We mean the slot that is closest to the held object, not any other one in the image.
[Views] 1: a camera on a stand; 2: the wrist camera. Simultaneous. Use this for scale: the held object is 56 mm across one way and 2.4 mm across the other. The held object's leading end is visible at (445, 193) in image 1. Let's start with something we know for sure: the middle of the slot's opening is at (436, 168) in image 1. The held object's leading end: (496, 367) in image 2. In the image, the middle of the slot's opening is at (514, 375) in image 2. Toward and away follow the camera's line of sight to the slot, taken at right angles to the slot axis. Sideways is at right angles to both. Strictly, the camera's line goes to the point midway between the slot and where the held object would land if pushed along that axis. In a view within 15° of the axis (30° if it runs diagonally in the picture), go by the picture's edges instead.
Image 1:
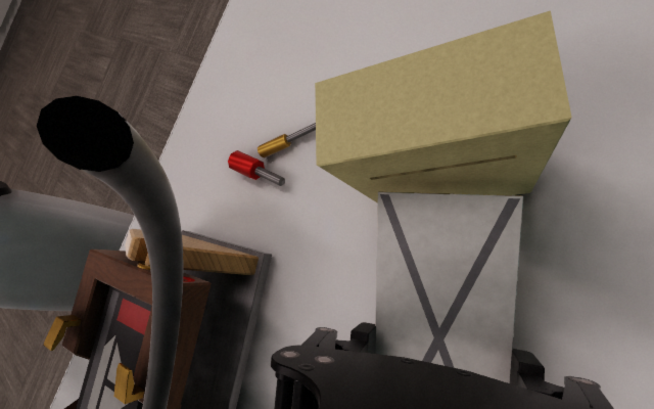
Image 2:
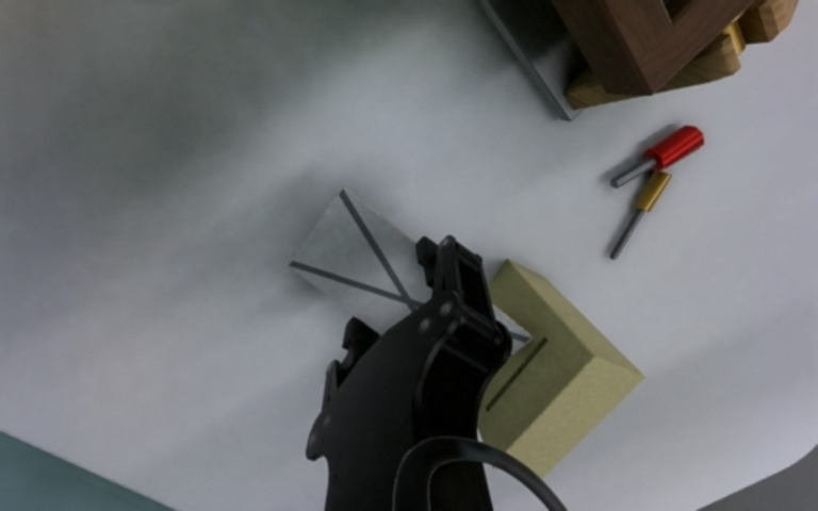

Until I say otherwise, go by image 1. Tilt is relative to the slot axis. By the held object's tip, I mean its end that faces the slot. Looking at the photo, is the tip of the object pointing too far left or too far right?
It's pointing too far right.
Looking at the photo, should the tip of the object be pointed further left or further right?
It should be pointed further left.
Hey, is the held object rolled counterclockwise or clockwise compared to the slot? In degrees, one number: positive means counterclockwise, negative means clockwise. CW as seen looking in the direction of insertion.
-5
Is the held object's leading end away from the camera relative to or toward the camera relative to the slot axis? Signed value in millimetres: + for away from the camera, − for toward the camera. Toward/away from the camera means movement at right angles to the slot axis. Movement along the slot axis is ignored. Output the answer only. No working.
4
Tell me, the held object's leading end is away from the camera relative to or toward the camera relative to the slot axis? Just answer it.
away
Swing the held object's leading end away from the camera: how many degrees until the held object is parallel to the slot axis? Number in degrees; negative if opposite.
18
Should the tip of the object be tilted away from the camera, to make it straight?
Yes
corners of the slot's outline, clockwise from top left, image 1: (369, 177), (517, 154), (516, 157), (371, 179)
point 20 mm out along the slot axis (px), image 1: (441, 216)
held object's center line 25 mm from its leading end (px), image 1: (442, 252)
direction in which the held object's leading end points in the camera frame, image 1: [0.00, -0.99, -0.12]
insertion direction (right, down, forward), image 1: [-0.02, -0.98, 0.21]
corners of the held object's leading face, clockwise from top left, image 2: (462, 393), (533, 335), (533, 338), (463, 396)
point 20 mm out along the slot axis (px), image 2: (486, 366)
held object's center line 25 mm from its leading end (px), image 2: (462, 341)
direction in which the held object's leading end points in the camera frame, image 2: [0.78, 0.61, 0.12]
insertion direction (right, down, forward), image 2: [0.86, 0.38, 0.34]
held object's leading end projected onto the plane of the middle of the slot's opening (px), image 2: (509, 372)
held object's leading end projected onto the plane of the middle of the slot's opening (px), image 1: (442, 171)
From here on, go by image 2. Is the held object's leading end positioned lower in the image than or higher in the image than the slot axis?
higher
